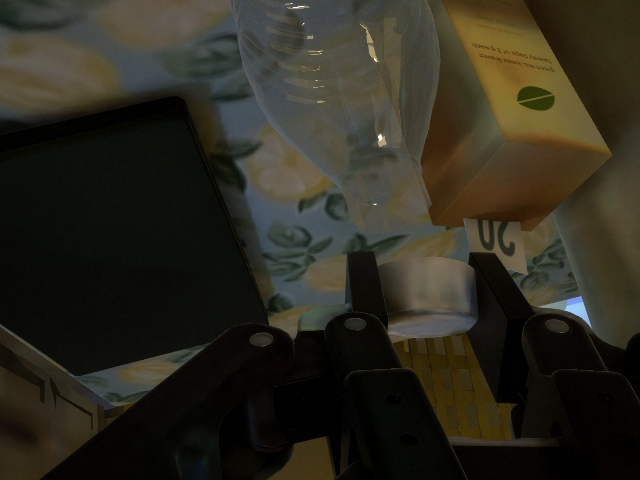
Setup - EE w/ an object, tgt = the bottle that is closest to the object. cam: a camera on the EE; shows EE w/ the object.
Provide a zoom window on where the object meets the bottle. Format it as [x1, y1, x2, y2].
[320, 110, 560, 350]
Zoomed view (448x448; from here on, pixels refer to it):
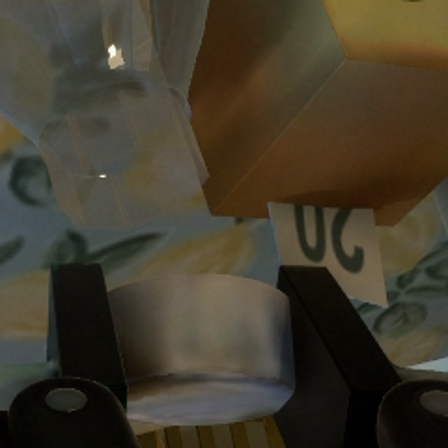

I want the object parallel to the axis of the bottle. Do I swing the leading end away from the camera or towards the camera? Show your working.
If it were straight, the object would be seen about 65° from end-on
It's seen about 71° from end-on
Its tail end leans 71 - 65 = 6° away from the camera, so its leading end points towards the camera
Answer: Away

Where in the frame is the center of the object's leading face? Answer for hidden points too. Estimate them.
(188, 305)

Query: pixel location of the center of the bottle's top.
(133, 190)

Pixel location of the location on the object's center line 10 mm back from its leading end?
(192, 374)

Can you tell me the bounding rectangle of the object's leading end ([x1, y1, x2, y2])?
[88, 270, 291, 336]

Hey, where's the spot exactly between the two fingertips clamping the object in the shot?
(183, 325)

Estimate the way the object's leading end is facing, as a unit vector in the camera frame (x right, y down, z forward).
[0.01, -0.93, 0.38]

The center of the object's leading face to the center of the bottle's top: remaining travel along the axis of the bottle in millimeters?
20.4 mm

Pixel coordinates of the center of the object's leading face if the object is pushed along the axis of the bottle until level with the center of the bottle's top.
(150, 187)
